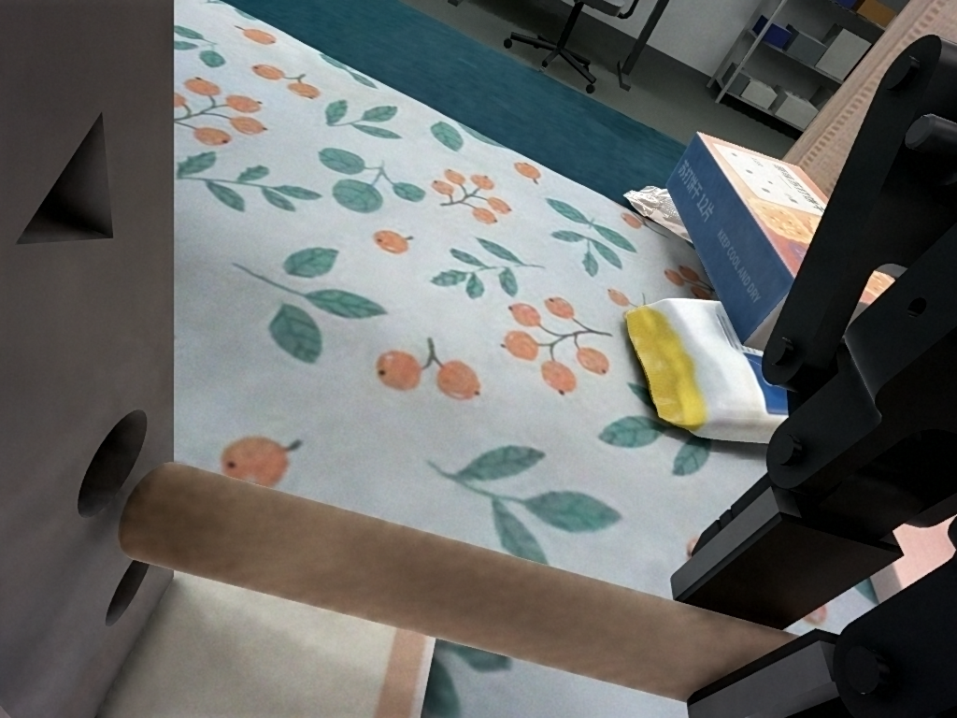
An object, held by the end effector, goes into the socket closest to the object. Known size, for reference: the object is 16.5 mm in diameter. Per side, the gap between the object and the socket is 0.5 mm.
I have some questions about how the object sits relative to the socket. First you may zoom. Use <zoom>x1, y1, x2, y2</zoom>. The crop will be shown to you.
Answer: <zoom>0, 190, 520, 710</zoom>
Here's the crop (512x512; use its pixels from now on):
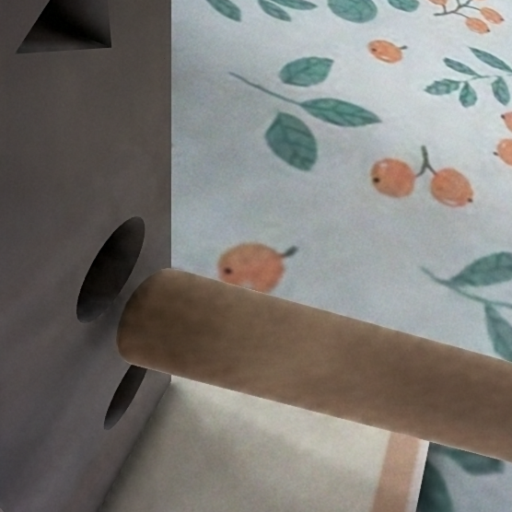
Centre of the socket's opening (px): (113, 268)
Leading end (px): (130, 308)
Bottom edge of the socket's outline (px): (83, 323)
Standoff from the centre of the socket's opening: 2.6 mm
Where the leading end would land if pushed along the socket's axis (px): (115, 303)
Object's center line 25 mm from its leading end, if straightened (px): (272, 352)
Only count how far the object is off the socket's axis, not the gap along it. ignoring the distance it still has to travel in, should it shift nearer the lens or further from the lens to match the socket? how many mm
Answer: nearer the lens, 8.9 mm
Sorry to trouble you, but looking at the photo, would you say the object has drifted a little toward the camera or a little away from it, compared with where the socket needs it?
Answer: away
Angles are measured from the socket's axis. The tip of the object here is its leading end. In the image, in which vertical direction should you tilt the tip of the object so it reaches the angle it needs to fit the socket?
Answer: Up
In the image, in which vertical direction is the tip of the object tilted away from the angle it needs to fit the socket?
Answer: Down
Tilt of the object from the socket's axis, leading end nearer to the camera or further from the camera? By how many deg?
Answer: 4° further
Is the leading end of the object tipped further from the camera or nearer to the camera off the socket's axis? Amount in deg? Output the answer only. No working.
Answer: 4° further
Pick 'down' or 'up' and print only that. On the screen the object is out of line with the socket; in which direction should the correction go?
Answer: up
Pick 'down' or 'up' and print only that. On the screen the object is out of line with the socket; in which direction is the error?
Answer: down
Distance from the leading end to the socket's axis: 10.3 mm
